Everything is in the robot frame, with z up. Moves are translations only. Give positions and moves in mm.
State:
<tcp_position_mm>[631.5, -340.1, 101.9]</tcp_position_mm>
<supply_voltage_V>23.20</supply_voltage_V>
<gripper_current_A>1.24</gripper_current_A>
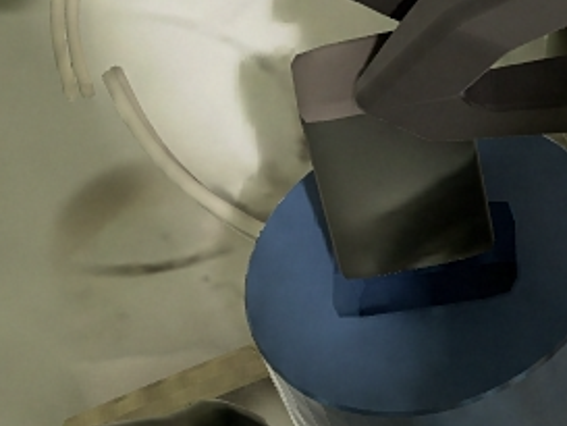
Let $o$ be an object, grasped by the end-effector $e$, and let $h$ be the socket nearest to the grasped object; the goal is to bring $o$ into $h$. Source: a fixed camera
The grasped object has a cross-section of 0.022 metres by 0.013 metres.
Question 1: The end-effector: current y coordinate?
-340.1
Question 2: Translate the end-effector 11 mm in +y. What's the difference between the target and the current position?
[0.0, 11.0, 0.0]
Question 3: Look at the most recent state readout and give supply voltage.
23.20 V
